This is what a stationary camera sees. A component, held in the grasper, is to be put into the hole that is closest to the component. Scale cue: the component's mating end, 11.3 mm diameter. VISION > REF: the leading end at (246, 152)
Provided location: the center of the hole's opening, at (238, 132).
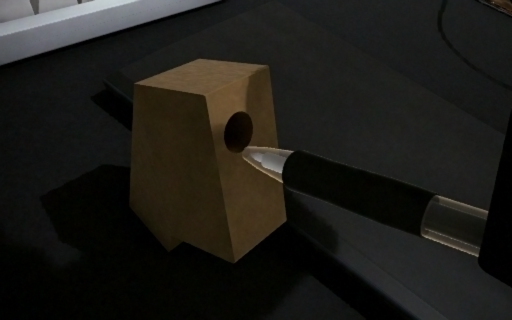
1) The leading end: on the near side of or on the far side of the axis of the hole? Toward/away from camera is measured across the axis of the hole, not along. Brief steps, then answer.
Leading end at (246, 152), hole at (238, 132)
Gap along the axis ≈ 6.0 mm
Pushed straight in, it lands at (231, 148)
Its miss has a component of 4.0 px to the near side
Scale that way ≈ 2.2 px/mm
Offset = 4.0 / 2.2 = 1.8 mm
Answer: near side
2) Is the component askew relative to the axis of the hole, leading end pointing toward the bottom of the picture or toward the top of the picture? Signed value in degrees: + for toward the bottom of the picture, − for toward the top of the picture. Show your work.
Leading end at (246, 152)
50 mm back along its center line: (408, 208)
If it were straight, that would be at (409, 194)
The difference has a component of 14.3 px toward the bottom of the picture
At about 4.35 px/mm, that's 14.3 / 4.35 = 3.3 mm
Its back end leans asin(3.3 / 50) = 4° that way, so its leading end points toward the top of the picture
Answer: -4
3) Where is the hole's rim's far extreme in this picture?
(252, 135)
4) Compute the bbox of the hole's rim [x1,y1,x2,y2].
[224, 111, 252, 153]
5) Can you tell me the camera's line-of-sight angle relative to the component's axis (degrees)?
53°
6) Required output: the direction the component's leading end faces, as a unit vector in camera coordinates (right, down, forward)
[-0.77, -0.27, 0.58]
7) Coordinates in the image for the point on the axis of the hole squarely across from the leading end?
(254, 135)
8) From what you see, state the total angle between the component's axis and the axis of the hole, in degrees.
4°
